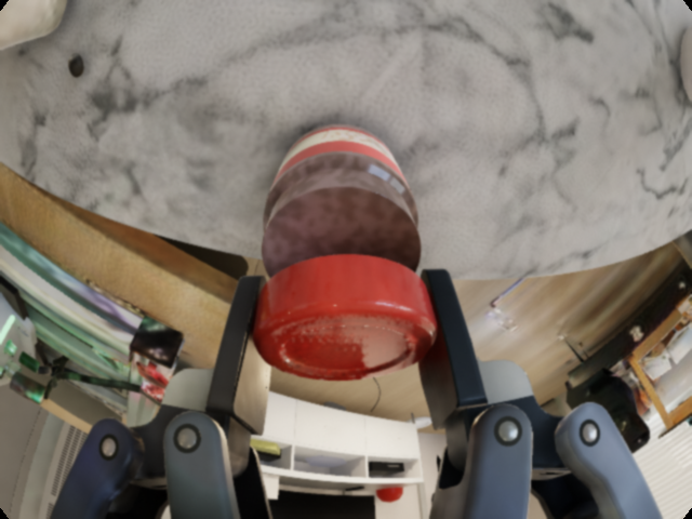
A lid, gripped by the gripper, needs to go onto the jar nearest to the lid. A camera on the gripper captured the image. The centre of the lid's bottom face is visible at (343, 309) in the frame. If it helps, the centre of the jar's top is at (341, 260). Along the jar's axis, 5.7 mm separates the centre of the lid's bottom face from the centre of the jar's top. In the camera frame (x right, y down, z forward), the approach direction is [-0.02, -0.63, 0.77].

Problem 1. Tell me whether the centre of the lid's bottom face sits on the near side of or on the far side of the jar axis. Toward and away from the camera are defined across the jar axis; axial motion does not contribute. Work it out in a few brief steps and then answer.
Leading end at (343, 309), jar at (341, 260)
Gap along the axis ≈ 5.7 mm
Pushed straight on, it lands at (343, 294)
Its miss has a component of 33.4 px to the far side
Scale that way ≈ 2.83 px/mm
Offset = 33.4 / 2.83 = 11.8 mm
Answer: Far side
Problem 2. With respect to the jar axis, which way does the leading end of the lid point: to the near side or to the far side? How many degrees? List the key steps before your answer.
If it were straight, the lid would be seen about 49° from end-on
It's seen about 59° from end-on
Its back end leans 59 - 49 = 10° to the far side, so its leading end points to the near side
Answer: 10° to the near side
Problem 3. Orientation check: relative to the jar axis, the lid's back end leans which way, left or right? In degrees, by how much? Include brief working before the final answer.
Leading end at (343, 309)
10 mm back along its center line: (345, 345)
If it were straight, that would be at (344, 341)
The difference has a component of 0.9 px right
At about 4.19 px/mm, that's 0.9 / 4.19 = 0.2 mm
Its back end leans asin(0.2 / 10) = 1° that way, so its leading end points left
Answer: 1° right
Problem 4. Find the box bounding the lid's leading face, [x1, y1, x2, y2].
[258, 253, 427, 344]
